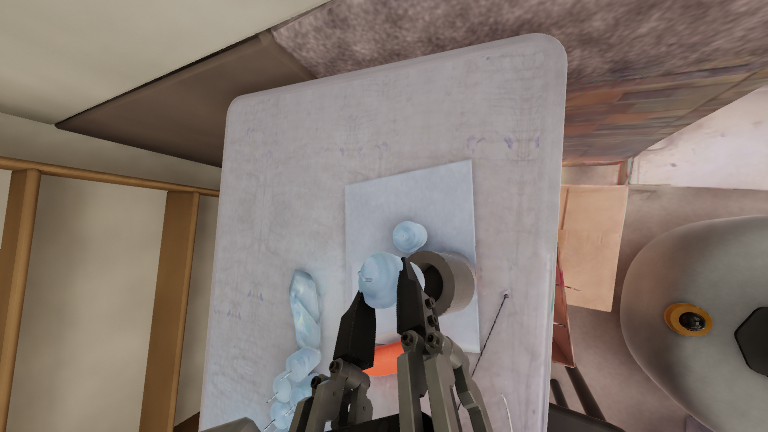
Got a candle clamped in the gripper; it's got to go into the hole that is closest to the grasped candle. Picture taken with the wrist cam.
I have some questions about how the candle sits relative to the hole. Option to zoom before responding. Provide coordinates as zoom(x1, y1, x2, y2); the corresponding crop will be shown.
zoom(340, 200, 500, 360)
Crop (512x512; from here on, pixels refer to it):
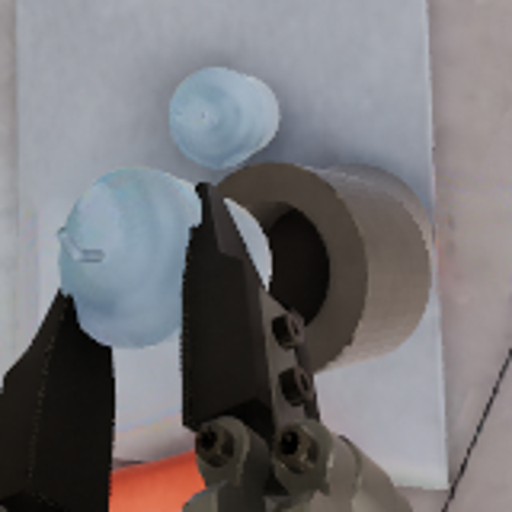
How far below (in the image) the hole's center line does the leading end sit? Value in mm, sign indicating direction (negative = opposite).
-1.0
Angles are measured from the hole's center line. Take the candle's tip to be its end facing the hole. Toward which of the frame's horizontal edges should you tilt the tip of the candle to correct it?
Toward the top edge
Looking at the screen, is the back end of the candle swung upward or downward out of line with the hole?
upward
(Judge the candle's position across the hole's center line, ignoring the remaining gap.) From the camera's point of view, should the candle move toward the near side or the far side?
Toward the far side.
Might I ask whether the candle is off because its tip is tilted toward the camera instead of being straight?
No
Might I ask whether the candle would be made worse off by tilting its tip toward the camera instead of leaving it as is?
No
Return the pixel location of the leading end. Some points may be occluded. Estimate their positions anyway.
(213, 263)
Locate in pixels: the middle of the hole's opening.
(268, 266)
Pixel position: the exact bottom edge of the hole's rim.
(273, 337)
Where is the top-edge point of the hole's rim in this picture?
(264, 199)
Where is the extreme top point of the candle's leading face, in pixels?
(212, 198)
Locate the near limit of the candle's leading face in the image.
(273, 263)
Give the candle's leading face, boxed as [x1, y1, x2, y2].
[158, 199, 273, 332]
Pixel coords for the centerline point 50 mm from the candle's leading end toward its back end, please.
(99, 251)
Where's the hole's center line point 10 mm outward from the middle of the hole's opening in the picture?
(251, 267)
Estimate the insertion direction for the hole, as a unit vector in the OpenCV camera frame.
[0.64, 0.21, 0.74]
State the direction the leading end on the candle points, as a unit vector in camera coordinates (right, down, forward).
[0.54, 0.29, 0.79]
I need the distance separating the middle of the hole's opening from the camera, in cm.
22.3 cm
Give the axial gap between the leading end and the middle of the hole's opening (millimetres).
32.6 mm
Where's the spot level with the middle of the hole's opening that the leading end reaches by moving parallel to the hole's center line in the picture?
(276, 262)
